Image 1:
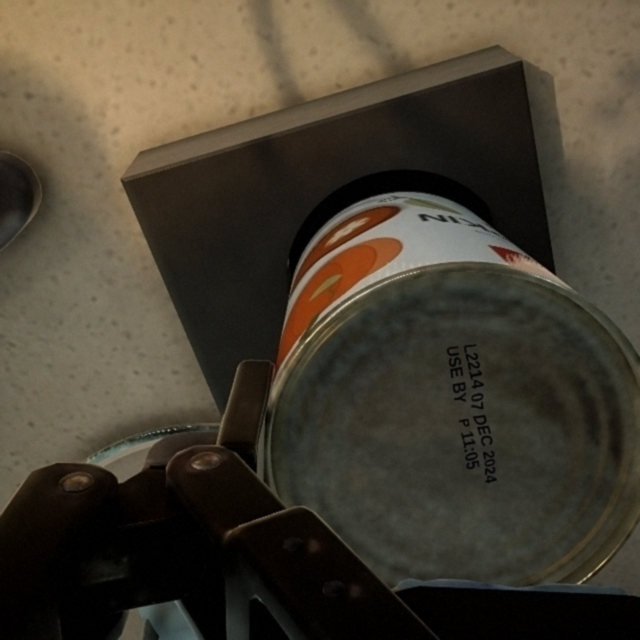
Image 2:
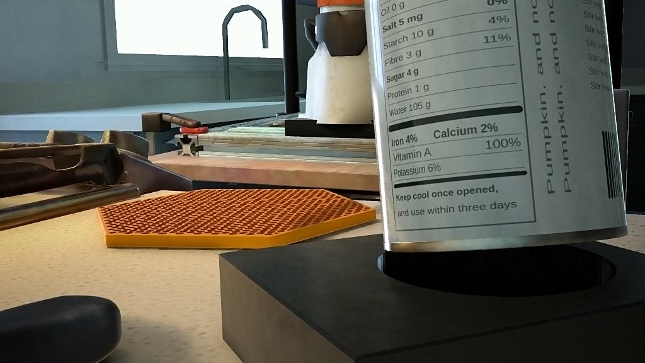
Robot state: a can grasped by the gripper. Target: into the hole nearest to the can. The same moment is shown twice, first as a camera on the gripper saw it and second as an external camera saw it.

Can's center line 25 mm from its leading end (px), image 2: [494, 163]
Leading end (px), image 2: [501, 242]
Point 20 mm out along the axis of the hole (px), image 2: [492, 201]
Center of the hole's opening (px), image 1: [398, 278]
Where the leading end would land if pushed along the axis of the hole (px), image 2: [501, 266]
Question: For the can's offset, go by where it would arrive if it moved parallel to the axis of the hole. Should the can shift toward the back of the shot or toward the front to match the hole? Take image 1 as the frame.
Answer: Toward the front
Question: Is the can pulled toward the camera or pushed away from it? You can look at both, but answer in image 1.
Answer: pushed
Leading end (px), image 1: [402, 304]
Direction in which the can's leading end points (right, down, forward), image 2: [0.08, 1.00, -0.06]
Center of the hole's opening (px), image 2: [492, 262]
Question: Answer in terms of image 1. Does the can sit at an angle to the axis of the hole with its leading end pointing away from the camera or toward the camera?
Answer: Away
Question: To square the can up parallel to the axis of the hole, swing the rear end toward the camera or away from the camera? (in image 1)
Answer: Away
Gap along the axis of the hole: 7.6 mm
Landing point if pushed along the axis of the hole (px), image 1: [399, 294]
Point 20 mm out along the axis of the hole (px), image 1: [405, 306]
